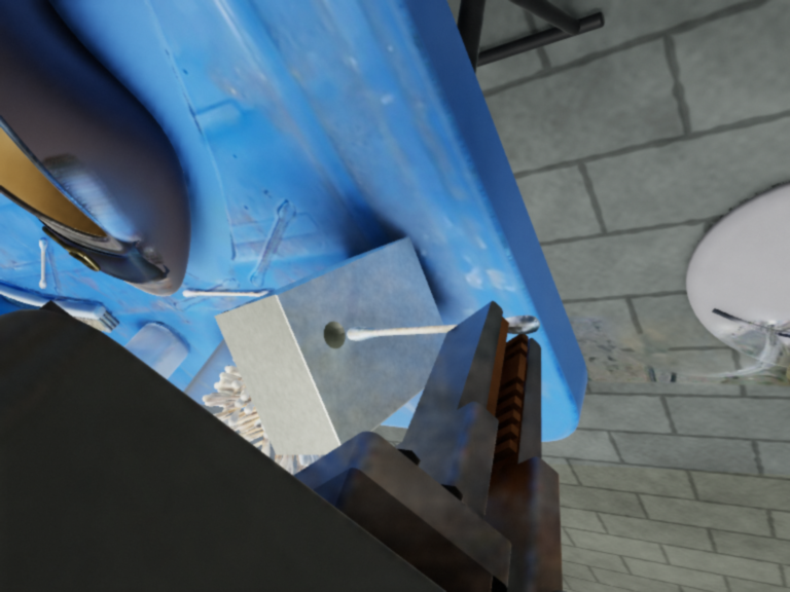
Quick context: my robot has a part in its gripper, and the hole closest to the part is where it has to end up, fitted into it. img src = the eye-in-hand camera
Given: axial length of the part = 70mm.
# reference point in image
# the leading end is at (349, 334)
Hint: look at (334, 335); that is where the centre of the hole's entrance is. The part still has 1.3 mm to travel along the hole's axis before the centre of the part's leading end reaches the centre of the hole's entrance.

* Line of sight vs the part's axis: 39°
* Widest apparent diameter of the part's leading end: 12 px
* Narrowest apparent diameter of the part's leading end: 9 px
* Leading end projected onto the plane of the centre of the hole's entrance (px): (346, 334)
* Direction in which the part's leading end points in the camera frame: [-0.69, 0.08, 0.72]
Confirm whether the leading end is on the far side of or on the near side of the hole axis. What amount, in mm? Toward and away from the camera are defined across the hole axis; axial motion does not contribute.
Far side, 5.1 mm
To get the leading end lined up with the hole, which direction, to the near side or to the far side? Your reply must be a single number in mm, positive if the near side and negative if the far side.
5.1
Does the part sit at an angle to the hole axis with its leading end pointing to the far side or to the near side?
Far side
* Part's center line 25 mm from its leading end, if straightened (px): (404, 321)
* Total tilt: 7°
